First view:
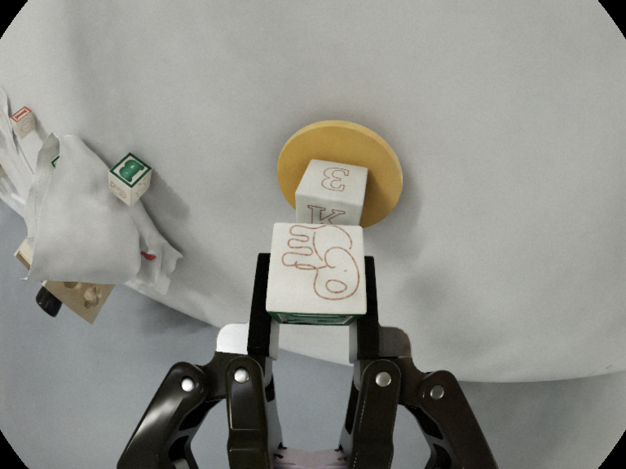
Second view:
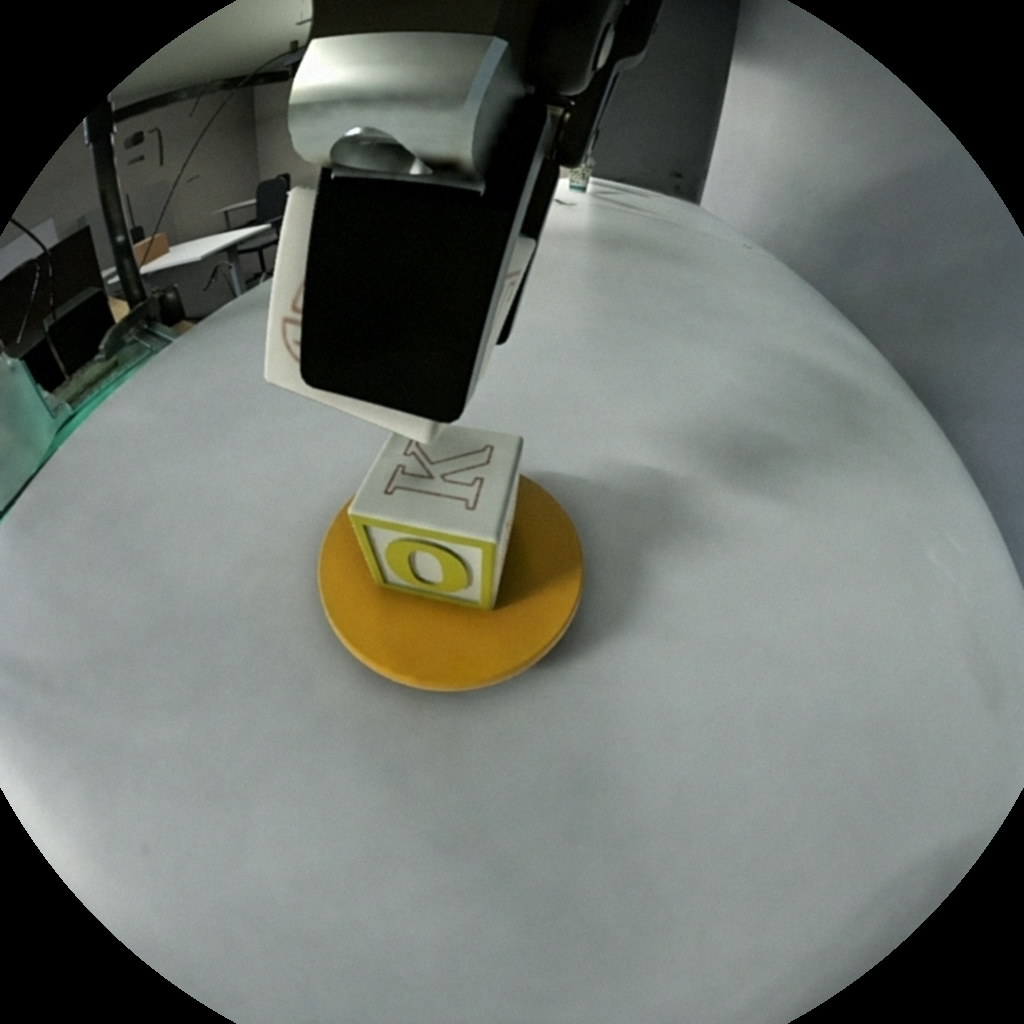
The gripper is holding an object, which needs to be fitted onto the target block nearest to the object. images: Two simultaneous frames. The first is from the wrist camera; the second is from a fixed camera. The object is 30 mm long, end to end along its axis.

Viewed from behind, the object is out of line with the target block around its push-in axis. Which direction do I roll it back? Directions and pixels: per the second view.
Counterclockwise

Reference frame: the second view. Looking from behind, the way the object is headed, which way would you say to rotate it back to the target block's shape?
Counterclockwise.

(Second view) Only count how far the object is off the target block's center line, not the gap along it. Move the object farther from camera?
No

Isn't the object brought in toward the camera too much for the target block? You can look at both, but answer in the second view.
No

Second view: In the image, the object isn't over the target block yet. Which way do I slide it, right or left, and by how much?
Right, 9.1 mm

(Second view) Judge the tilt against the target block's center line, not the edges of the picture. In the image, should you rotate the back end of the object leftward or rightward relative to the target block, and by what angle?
Leftward, 18°

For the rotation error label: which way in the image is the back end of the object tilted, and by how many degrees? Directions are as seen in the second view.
Right, 18°

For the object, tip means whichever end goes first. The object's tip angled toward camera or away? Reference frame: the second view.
toward

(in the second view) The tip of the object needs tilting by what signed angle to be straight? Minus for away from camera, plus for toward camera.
-5°

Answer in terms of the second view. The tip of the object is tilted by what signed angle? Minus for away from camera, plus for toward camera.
+5°
